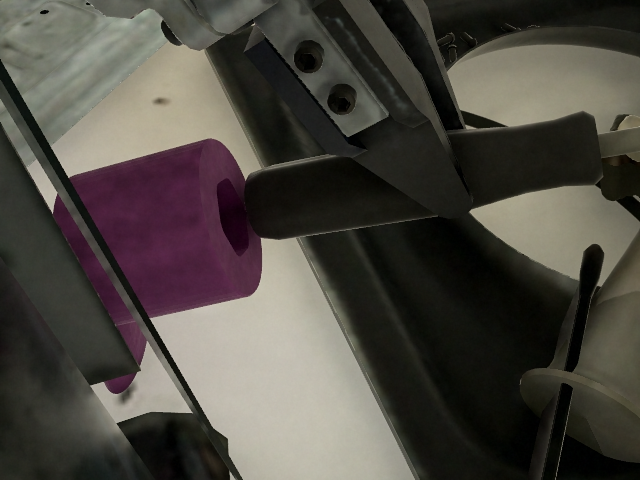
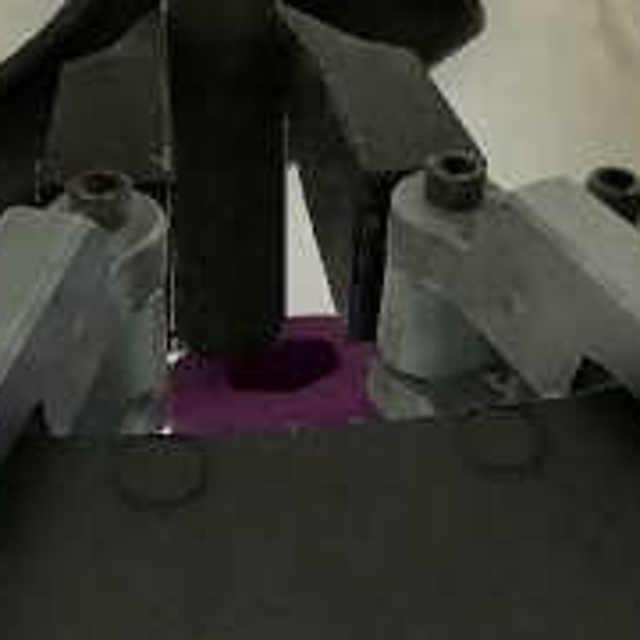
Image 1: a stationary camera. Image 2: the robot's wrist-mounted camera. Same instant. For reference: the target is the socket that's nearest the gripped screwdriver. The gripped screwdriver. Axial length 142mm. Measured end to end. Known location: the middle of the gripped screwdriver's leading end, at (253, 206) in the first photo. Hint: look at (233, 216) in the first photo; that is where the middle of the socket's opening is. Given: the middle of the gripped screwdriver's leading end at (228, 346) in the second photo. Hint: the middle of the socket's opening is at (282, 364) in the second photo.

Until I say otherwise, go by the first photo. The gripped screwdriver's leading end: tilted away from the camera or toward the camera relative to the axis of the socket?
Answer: Away
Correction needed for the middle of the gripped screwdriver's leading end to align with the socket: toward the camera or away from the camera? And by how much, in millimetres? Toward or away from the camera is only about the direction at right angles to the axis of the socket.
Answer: Toward, 8.5 mm
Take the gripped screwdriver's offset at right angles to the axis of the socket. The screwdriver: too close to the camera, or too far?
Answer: Too far
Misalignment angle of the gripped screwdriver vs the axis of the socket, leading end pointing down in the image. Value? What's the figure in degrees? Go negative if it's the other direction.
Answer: -3.8
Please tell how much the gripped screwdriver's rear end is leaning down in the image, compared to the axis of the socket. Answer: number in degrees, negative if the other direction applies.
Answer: 3.8
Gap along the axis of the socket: 2.9 mm
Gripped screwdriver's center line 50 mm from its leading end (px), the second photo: (221, 31)
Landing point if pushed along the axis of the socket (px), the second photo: (231, 362)
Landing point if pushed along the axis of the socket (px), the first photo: (242, 208)
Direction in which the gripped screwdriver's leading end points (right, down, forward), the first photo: [-0.93, 0.14, 0.33]
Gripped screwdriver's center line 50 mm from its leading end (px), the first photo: (456, 171)
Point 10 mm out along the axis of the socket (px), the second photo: (273, 307)
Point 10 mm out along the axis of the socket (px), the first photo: (273, 207)
